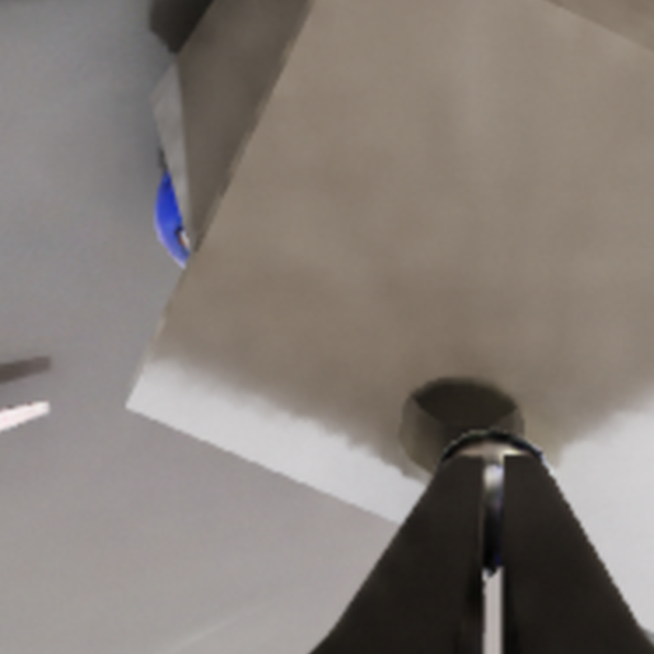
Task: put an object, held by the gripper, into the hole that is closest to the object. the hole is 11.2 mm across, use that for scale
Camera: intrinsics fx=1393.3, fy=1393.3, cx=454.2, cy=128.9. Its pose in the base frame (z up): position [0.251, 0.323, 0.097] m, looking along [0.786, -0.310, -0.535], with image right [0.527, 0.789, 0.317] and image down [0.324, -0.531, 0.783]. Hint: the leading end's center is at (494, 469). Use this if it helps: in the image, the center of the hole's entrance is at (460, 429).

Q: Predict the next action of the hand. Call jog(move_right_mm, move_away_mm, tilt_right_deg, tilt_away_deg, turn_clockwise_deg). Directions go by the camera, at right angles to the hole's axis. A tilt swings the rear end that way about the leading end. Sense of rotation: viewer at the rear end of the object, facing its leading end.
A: jog(-3.2, -2.4, 0, 1, 0)
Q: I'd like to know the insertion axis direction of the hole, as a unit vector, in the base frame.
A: [0.61, 0.00, -0.79]
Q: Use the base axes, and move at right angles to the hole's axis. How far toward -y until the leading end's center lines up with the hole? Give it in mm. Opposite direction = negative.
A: +0.8
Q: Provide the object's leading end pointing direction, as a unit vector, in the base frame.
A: [0.63, -0.01, -0.78]
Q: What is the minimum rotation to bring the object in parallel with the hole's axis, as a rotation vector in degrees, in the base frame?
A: [0, 1, 0]
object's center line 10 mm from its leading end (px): (488, 549)
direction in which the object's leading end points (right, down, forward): [0.08, -0.40, 0.91]
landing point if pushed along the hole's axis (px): (495, 456)
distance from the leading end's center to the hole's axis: 4.0 mm
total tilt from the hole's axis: 1 degree
